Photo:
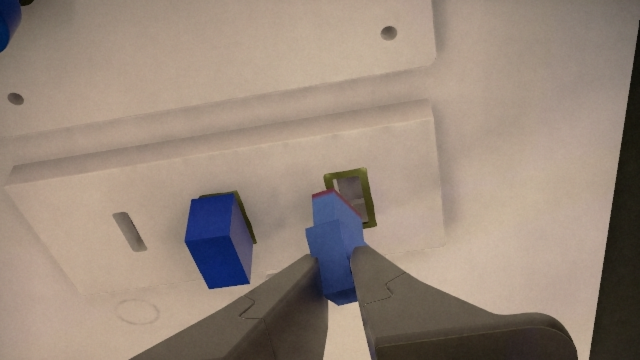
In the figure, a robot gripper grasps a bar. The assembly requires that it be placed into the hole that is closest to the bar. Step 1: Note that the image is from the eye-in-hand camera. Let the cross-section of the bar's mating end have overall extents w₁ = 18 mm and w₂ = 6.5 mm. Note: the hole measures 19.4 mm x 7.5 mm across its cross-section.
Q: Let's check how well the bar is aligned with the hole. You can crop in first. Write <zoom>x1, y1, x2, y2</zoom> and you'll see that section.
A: <zoom>180, 90, 430, 340</zoom>
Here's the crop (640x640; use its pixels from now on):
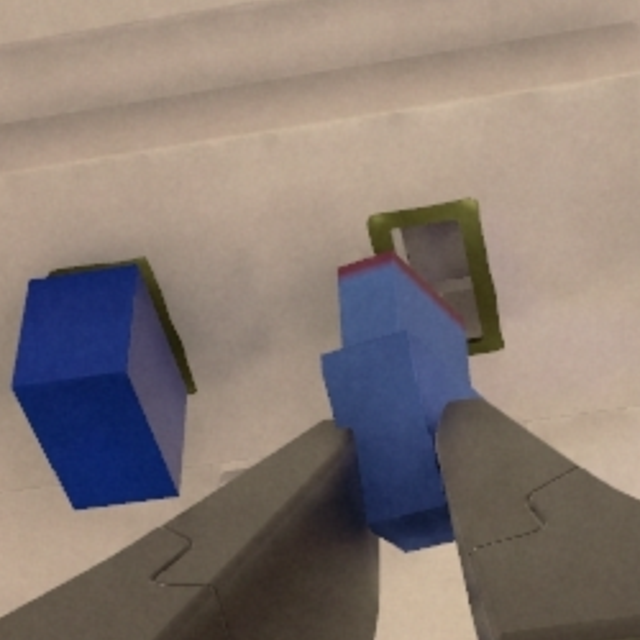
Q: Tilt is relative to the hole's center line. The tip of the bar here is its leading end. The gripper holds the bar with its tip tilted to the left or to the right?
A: The tip is tilted to the left.
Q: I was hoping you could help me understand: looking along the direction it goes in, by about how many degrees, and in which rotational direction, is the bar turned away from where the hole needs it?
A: 17° counterclockwise
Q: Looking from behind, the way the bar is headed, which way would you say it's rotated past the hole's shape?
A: Counterclockwise.
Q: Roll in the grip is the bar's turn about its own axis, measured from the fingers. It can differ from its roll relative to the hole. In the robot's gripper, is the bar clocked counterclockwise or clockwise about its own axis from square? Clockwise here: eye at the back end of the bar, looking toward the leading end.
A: Counterclockwise
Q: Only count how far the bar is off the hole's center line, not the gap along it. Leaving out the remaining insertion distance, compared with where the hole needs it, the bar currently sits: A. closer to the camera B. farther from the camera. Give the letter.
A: A
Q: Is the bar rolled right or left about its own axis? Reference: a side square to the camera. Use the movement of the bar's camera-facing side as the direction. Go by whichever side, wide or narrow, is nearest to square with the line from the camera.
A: Left
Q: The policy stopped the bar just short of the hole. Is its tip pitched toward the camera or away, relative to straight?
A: Its tip is pitched toward the camera.
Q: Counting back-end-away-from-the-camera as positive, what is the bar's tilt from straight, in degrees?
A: 16 degrees
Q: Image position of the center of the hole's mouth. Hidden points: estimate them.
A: [438, 287]
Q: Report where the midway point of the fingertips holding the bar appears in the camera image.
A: [420, 437]
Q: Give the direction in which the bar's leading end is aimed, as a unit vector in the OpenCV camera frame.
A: [-0.07, -0.86, 0.51]
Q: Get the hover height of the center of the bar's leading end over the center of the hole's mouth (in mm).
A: 5.0 mm
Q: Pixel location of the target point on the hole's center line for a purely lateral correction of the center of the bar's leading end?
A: [440, 320]
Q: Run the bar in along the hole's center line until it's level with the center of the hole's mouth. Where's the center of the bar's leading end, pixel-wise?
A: [400, 261]
